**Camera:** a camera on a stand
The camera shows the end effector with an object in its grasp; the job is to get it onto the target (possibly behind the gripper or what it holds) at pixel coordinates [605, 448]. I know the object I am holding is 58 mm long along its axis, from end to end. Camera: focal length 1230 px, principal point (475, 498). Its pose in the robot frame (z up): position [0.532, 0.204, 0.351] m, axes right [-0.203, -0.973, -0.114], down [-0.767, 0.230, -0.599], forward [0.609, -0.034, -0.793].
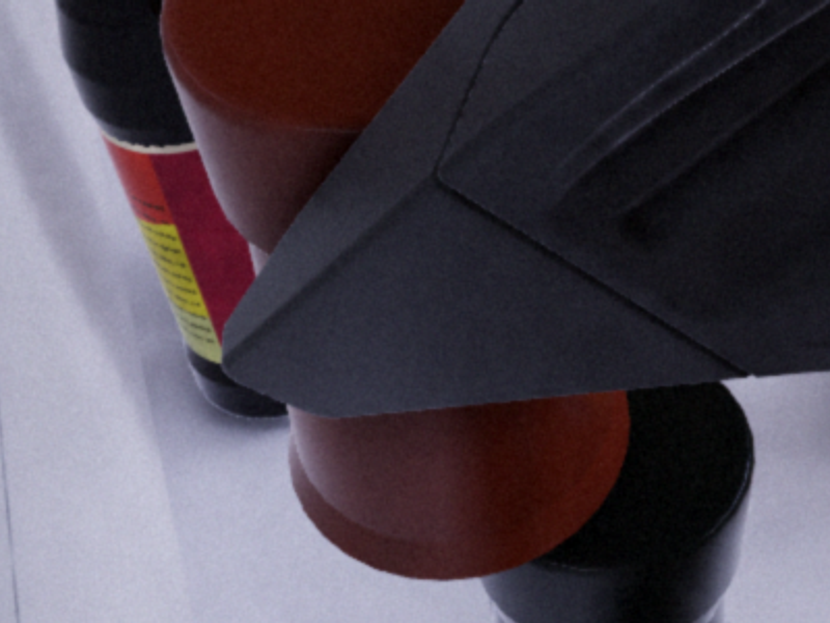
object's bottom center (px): (457, 427)
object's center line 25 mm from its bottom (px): (425, 277)
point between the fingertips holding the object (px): (287, 227)
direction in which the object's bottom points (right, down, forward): [0.11, 0.52, 0.85]
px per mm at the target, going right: 8.9
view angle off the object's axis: 36 degrees
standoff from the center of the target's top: 3.6 mm
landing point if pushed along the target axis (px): (461, 447)
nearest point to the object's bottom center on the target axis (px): (604, 427)
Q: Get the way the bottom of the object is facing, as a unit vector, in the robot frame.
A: [0.09, -0.01, -1.00]
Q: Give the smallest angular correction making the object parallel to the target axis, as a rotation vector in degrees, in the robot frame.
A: [1, 5, 0]
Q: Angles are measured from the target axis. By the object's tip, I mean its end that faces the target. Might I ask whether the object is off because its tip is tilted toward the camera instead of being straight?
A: No
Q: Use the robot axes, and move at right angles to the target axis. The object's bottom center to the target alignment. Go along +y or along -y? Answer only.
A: -y
